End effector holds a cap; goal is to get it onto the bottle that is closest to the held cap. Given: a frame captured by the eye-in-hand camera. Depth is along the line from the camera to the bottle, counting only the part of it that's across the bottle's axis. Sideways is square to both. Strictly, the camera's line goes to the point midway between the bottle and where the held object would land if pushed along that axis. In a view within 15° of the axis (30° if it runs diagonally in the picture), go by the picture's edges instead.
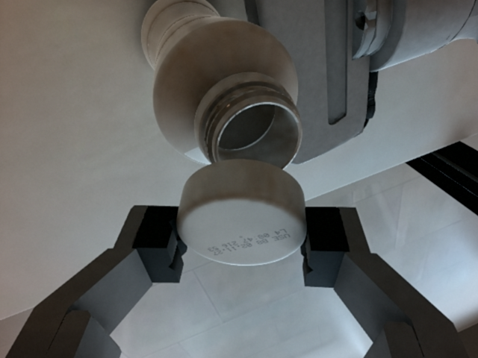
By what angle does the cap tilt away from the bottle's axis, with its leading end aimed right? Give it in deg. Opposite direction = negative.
22.8
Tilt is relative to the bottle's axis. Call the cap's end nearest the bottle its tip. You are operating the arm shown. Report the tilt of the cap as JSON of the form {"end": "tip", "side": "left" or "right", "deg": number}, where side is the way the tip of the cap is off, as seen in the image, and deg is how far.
{"end": "tip", "side": "right", "deg": 22.8}
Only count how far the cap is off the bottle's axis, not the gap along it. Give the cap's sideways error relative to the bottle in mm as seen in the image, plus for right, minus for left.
-14.6 mm
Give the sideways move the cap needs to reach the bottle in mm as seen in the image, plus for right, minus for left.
+14.6 mm
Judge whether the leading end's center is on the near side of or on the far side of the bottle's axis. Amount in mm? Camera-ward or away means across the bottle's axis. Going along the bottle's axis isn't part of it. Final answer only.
far side, 4.1 mm
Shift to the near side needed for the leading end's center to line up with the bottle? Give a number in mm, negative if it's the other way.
4.1
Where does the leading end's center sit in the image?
[242, 202]
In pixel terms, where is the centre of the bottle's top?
[260, 145]
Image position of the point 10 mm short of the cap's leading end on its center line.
[241, 228]
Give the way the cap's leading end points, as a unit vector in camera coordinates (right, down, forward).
[0.06, -0.73, 0.68]
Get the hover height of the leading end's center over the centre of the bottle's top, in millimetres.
16.1 mm
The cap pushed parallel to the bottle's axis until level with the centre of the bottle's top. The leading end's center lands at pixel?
[229, 174]
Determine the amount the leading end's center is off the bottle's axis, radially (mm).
15.2 mm
